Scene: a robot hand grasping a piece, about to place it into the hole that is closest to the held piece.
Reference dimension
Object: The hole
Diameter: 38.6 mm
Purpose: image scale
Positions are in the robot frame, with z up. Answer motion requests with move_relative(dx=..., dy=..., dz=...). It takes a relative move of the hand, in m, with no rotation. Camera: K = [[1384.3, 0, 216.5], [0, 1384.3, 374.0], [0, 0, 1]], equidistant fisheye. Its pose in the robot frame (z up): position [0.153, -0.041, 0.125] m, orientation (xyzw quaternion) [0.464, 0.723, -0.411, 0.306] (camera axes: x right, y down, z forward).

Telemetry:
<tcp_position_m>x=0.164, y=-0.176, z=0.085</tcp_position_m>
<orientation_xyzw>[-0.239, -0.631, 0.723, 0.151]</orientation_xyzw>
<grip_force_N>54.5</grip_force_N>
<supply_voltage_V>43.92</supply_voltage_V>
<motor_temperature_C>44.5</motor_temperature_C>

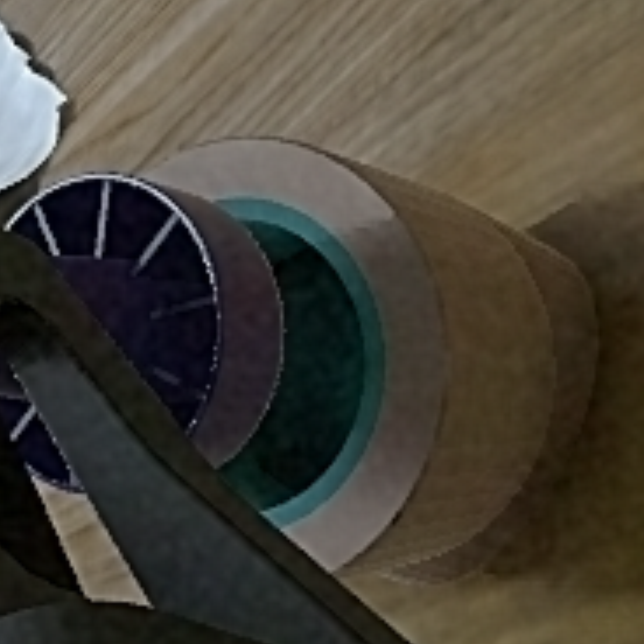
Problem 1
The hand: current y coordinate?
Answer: -0.176

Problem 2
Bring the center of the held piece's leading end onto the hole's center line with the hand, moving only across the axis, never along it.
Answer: move_relative(dx=0.003, dy=0.000, dz=-0.001)

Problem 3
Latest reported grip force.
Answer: 54.5 N
